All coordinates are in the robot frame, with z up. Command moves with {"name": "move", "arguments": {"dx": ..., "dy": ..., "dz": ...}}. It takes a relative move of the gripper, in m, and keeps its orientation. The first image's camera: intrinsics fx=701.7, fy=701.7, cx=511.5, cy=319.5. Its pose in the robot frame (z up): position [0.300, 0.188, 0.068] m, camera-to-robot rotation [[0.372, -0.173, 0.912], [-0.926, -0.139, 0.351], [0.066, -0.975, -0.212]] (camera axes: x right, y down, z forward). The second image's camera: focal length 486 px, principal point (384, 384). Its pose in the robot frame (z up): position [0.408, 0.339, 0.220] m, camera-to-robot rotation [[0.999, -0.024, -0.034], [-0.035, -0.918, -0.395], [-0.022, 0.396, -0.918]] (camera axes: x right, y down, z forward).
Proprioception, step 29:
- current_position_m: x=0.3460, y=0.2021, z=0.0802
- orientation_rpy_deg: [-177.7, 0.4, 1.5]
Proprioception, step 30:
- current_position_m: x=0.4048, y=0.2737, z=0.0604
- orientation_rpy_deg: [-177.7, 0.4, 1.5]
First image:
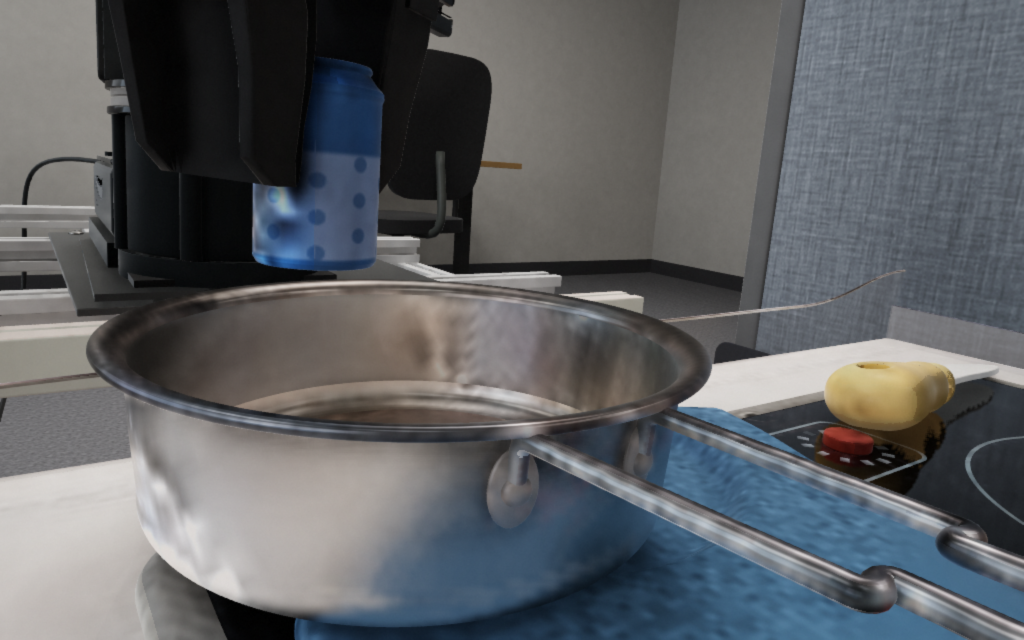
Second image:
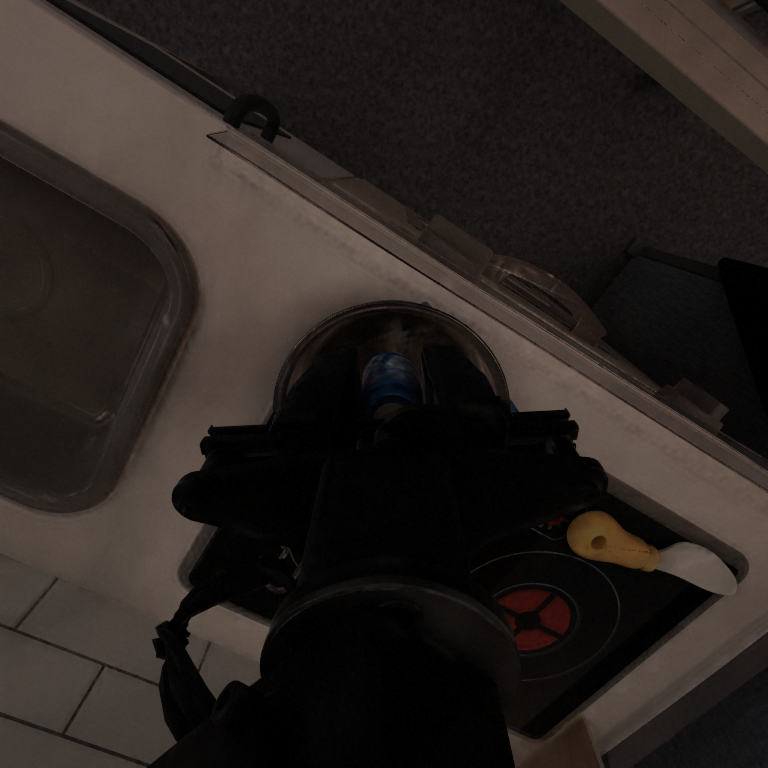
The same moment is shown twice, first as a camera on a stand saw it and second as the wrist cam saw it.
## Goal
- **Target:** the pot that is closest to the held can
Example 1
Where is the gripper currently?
x=0.4048, y=0.2737, z=0.0604
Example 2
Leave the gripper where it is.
{"name": "move", "arguments": {"dx": 0.0000, "dy": 0.0000, "dz": 0.0000}}
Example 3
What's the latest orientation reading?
[-177.7, 0.4, 1.5]
